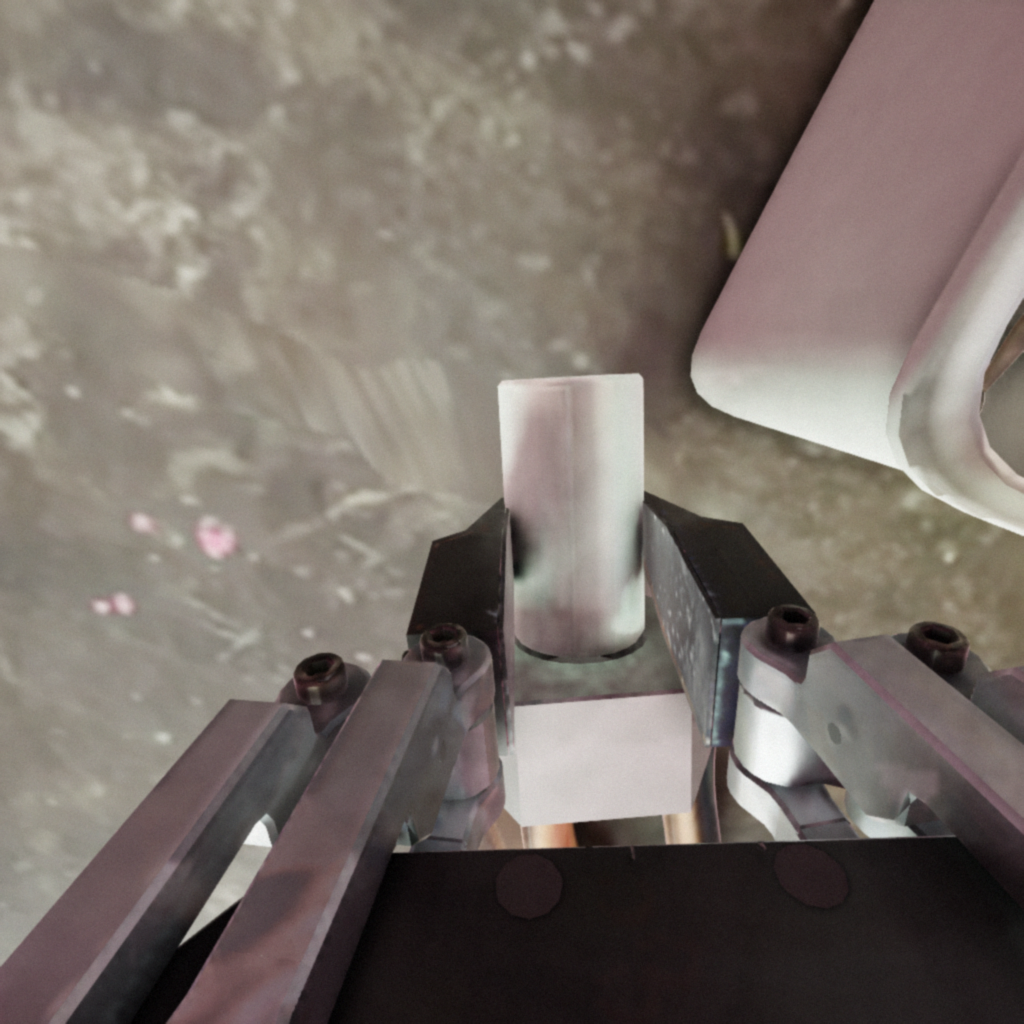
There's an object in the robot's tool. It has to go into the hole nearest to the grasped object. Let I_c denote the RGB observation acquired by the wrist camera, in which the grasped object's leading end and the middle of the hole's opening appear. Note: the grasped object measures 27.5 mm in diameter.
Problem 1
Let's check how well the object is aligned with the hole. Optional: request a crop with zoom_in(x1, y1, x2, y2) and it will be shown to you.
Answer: zoom_in(400, 290, 810, 700)
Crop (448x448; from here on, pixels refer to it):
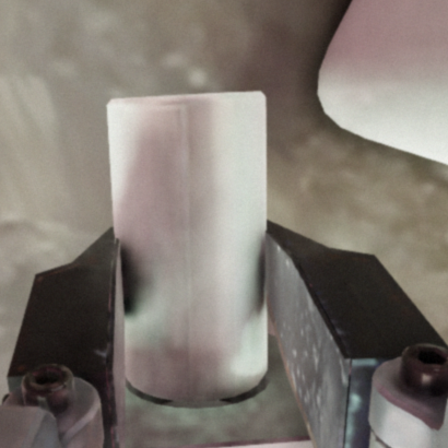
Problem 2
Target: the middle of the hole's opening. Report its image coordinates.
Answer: (195, 374)
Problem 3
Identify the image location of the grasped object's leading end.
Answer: (194, 370)
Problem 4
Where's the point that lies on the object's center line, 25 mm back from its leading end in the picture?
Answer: (190, 244)
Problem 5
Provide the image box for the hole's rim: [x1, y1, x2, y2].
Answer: [122, 346, 270, 408]
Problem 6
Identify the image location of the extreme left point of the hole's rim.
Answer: (123, 375)
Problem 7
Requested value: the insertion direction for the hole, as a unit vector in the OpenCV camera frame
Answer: [0.06, 0.97, 0.22]
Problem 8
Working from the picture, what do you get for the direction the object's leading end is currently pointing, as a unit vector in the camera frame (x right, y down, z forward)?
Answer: [0.05, 0.97, 0.22]
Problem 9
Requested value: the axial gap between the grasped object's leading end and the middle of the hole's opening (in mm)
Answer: 1 mm
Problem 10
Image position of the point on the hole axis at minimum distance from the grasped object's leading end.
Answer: (195, 367)
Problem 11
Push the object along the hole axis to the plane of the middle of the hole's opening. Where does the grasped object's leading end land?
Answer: (194, 377)
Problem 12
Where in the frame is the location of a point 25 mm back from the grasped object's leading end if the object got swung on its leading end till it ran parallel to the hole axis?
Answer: (189, 244)
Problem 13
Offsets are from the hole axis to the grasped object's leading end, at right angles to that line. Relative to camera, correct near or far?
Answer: Far
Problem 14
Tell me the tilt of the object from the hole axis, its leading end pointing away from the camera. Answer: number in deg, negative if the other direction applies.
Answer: 0
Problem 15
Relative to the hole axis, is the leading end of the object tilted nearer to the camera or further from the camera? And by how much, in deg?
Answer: 0 degrees
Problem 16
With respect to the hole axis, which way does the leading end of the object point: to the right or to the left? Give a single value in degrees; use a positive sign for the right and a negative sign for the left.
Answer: 0
